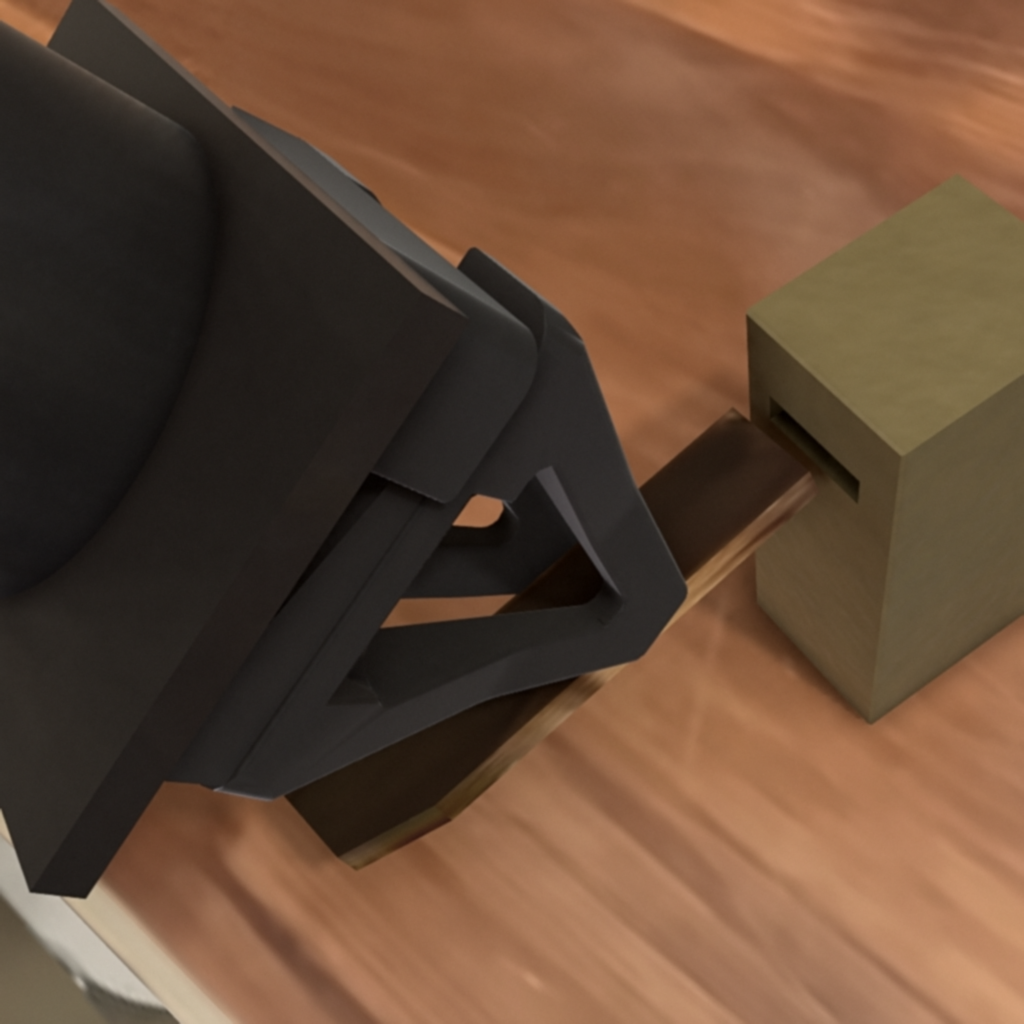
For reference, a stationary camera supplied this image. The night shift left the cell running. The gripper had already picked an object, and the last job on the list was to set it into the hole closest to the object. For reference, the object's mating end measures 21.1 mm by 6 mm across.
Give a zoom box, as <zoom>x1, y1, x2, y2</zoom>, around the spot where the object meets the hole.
<zoom>660, 300, 950, 590</zoom>
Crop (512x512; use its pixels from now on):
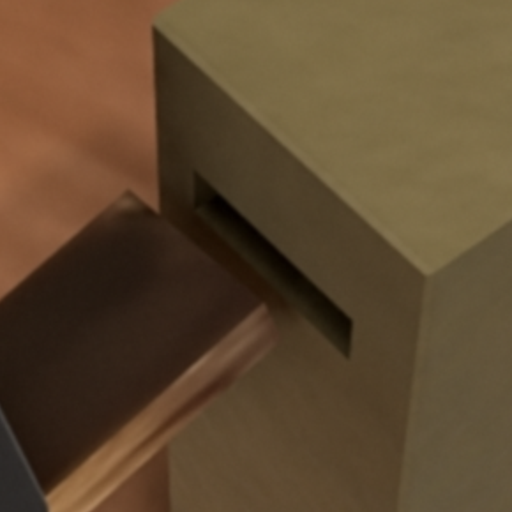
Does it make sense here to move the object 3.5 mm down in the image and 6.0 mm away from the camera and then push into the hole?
Not yet. That move goes the wrong way. Tilt the object's back end 7° up in the image and 8° towards the camera, pivoting on its leading end. Turn it 12° clockwise, as seen from its back end. Shift the object 3.5 mm down in the image and 6.0 mm towards the camera. Then push it straight in.
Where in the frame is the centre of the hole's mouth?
[270, 263]
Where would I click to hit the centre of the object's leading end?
[205, 260]
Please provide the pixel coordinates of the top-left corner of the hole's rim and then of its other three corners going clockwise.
[193, 168], [352, 320], [349, 361], [194, 210]
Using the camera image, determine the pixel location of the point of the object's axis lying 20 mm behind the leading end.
[44, 401]
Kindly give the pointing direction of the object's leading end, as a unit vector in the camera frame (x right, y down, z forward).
[0.76, -0.65, 0.04]
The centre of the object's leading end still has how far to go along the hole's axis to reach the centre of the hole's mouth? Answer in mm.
2.7 mm
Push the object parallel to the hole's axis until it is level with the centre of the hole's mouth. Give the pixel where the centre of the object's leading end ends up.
[228, 245]
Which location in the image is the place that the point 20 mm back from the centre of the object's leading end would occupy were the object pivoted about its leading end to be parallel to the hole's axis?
[33, 376]
